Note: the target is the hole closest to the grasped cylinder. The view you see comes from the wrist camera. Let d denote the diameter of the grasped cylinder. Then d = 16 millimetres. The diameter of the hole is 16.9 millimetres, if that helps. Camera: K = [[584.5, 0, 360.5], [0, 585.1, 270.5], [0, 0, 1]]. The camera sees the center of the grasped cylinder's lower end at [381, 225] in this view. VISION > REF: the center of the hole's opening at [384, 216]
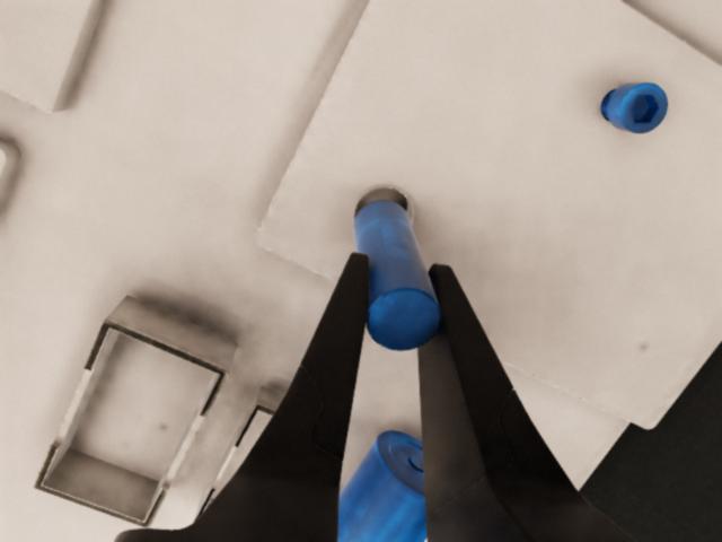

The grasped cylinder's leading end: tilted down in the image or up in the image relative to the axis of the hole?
up

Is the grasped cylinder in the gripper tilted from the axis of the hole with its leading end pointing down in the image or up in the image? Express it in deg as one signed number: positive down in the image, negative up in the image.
-10

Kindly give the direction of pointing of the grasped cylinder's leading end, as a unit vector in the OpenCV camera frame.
[-0.07, -0.48, 0.88]

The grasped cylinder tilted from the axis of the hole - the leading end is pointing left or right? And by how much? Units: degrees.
left, 1°

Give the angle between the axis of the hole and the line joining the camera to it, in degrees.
15°

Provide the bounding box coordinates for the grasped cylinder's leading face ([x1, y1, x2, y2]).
[353, 199, 409, 250]

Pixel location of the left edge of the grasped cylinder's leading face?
[353, 226]

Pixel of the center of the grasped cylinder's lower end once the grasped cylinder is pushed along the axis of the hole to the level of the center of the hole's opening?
[379, 219]

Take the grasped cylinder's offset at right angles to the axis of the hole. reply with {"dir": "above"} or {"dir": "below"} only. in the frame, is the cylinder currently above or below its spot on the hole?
{"dir": "below"}

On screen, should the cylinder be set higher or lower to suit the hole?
higher

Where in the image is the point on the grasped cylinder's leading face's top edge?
[382, 199]

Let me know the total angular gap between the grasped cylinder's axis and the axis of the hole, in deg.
10°
